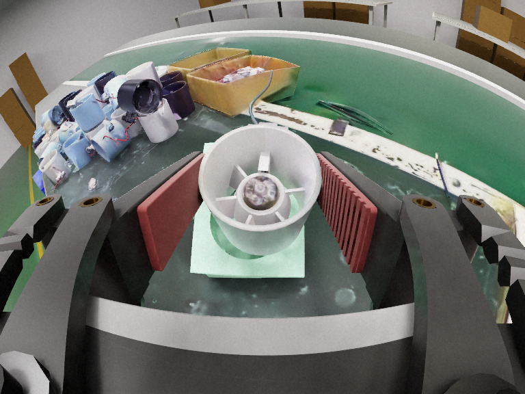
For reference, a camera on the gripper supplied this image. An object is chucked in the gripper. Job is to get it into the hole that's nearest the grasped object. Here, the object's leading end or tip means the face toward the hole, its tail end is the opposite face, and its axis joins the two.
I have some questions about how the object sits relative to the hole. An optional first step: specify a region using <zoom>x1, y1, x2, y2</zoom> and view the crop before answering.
<zoom>180, 140, 350, 310</zoom>
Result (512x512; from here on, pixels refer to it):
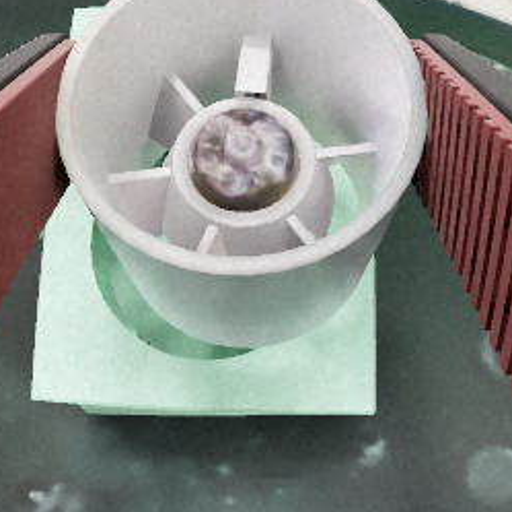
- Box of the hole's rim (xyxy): [90, 129, 325, 360]
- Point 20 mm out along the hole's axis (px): (199, 219)
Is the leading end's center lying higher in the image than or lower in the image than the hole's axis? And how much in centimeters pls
0.05 cm higher
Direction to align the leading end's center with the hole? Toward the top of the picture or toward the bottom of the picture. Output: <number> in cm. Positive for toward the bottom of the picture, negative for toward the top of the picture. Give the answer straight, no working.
0.05
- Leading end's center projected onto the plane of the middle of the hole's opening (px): (247, 238)
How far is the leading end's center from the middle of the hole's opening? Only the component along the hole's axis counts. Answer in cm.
Hard to tell when looking along the axis: roughly 0.50 to 2.30 cm. A side view would help.
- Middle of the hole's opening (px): (206, 240)
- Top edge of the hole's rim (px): (208, 129)
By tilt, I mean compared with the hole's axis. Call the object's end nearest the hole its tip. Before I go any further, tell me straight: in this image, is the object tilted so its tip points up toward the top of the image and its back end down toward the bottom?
No
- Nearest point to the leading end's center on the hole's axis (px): (201, 225)
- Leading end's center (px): (246, 222)
